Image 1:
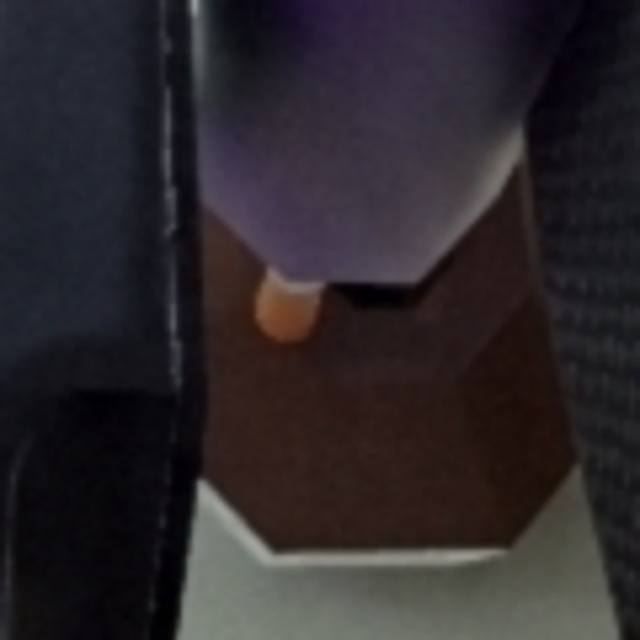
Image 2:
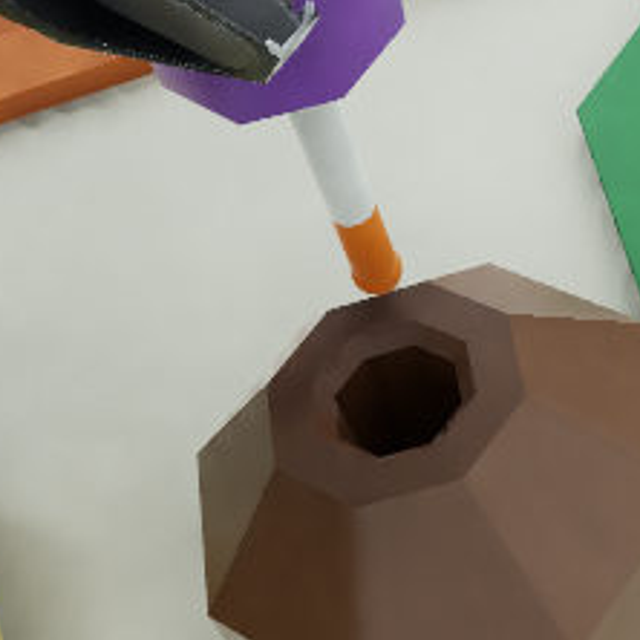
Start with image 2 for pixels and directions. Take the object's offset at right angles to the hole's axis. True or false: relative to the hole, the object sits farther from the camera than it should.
True
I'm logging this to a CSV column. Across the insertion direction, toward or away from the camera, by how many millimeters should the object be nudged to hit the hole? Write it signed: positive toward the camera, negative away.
10
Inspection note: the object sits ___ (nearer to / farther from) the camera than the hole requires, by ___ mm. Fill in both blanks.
Farther from, 10 mm
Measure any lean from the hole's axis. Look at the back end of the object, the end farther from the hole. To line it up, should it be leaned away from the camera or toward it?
Away
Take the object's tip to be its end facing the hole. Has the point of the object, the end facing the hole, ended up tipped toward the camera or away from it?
Away from it
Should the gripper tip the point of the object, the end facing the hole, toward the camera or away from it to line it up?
Toward the camera
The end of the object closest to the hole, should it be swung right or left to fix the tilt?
It should be swung right.
